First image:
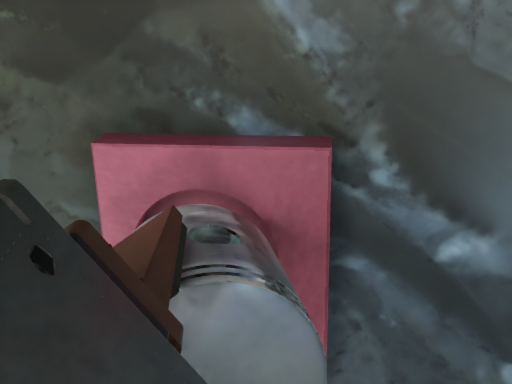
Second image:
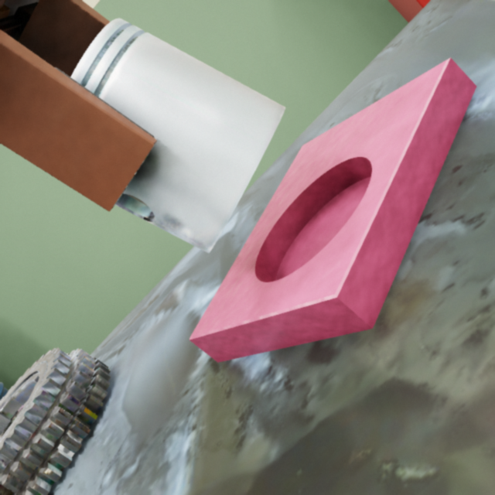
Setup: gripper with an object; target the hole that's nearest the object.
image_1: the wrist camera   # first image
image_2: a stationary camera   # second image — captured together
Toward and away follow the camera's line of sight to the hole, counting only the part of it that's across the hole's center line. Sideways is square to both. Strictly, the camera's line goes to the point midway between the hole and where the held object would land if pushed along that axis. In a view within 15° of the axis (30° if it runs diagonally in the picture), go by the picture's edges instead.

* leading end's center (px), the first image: (196,283)
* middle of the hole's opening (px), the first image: (203,259)
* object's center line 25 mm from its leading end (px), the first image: (202,317)
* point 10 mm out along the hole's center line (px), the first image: (198,271)
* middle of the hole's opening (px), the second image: (310,218)
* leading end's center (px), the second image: (246,180)
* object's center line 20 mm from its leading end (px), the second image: (194,153)
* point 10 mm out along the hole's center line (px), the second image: (290,200)
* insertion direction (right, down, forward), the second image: [0.72, 0.62, 0.29]
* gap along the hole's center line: 26 mm
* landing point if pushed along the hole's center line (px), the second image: (300,229)
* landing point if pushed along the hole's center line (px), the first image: (212,249)
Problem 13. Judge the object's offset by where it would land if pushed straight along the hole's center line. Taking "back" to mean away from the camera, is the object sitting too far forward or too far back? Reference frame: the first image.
too far forward
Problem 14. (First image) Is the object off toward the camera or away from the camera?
toward the camera
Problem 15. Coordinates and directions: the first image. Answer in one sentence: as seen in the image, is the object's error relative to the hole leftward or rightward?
Its error is rightward.
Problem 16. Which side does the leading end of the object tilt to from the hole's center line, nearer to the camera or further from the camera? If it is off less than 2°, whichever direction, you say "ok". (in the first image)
further
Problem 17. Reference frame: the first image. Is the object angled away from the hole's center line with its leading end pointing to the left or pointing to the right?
left
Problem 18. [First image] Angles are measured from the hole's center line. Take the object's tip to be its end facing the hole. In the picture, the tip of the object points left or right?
left
